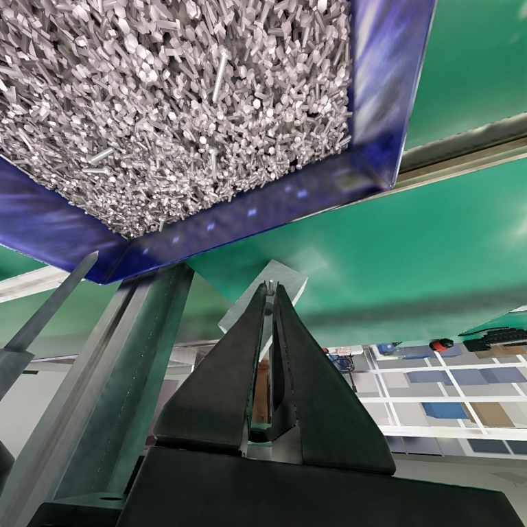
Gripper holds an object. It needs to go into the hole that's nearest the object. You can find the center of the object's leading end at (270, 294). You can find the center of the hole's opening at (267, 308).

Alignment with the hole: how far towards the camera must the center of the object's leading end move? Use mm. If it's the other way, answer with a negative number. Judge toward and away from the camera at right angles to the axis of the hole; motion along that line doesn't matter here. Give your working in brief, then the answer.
Leading end at (270, 294), hole at (267, 308)
Gap along the axis ≈ 22.0 mm
Pushed straight in, it lands at (270, 306)
Its miss has a component of 2.1 px further from the camera
Scale that way ≈ 1.2 px/mm
Offset = 2.1 / 1.2 = 1.8 mm
Answer: 1.8

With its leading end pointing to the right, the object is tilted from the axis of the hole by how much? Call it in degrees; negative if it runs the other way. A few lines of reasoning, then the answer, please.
Leading end at (270, 294)
20 mm back along its center line: (271, 278)
If it were straight, that would be at (270, 278)
The difference has a component of 0.6 px to the right
At about 1.68 px/mm, that's 0.6 / 1.68 = 0.4 mm
Its rear end leans asin(0.4 / 20) = 1° that way, so its leading end points to the left
Answer: -1
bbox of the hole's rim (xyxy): [260, 302, 273, 315]
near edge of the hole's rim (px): (266, 315)
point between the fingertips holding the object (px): (270, 290)
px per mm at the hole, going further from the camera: 1.2
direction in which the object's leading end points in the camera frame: [0.01, 0.60, 0.80]
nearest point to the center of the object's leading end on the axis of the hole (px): (266, 296)
